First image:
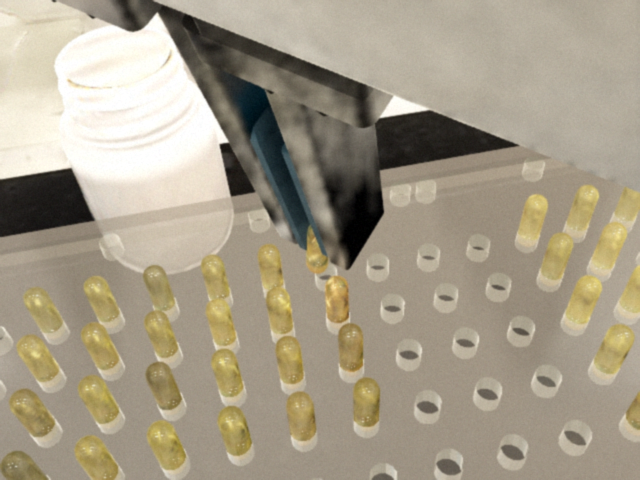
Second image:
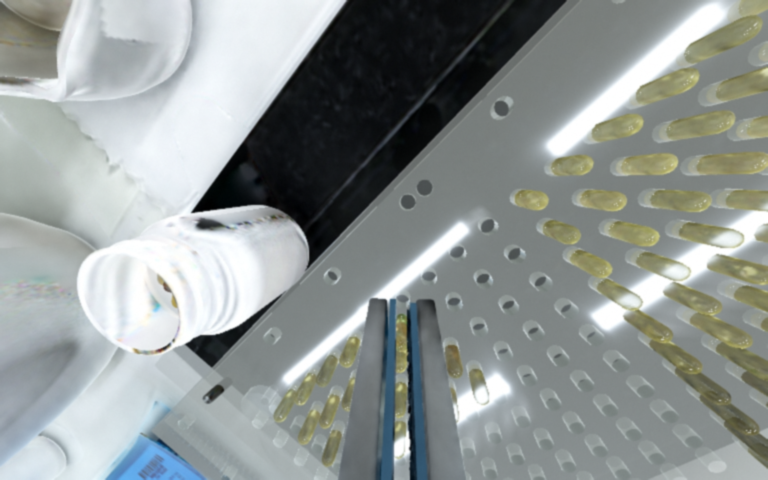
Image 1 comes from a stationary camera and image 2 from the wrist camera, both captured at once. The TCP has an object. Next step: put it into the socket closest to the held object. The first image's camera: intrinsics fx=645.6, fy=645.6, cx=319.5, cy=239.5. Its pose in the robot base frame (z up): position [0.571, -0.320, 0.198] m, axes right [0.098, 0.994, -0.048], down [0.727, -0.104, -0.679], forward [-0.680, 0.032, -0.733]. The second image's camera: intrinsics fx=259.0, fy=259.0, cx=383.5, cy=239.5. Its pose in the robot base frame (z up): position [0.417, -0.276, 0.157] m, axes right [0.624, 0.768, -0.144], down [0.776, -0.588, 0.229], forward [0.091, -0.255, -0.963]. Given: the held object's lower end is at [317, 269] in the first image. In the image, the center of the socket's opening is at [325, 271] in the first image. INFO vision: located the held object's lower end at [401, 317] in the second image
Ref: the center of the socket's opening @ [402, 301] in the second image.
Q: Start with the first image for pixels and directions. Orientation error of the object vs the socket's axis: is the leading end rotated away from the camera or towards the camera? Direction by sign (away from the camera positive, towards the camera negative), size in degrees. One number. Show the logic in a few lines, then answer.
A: If it were straight, the object would be seen about 40° from end-on
It's seen about 37° from end-on
Its back end leans 40 - 37 = 3° towards the camera, so its leading end points away from the camera
=> 3
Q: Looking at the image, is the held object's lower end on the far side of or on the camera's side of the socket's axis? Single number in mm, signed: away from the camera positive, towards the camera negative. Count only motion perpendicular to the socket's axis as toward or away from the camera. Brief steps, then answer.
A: The first image: leading end at [317, 269], socket at [325, 271]
The second image: leading end at [401, 317], socket at [402, 301]
Let g be the gap along the axis, d the offset away from the first image's camera, and s the offset to the right in the first image
s ≈ -2.4 mm
In the first image it looks 0.7 mm out along the axis: 0.64 g + 0.77 d + 0.01 s = 0.7
In the second image it looks 6.2 mm out along the axis: 0.45 g - 0.64 d - 0.62 s = 6.2
Solving: g = 5.4 mm, d = -3.6 mm
=> -3.6
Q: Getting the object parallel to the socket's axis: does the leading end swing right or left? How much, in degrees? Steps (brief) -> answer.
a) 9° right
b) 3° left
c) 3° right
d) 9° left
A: Leading end at [317, 269]
10 mm back along its center line: [317, 246]
If it were straight, that would be at [315, 245]
The difference has a component of 2.2 px right
At about 3.77 px/mm, that's 2.2 / 3.77 = 0.6 mm
Its back end leans asin(0.6 / 10) = 3° that way, so its leading end points left
=> c
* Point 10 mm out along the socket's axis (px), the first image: [324, 248]
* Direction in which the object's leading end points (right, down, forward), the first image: [-0.01, 0.64, 0.77]
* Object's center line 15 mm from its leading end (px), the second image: [401, 339]
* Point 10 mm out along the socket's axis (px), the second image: [400, 313]
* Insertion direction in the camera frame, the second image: [0.14, -0.23, 0.96]
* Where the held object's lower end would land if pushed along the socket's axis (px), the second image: [402, 310]
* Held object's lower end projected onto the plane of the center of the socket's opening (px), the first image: [318, 281]
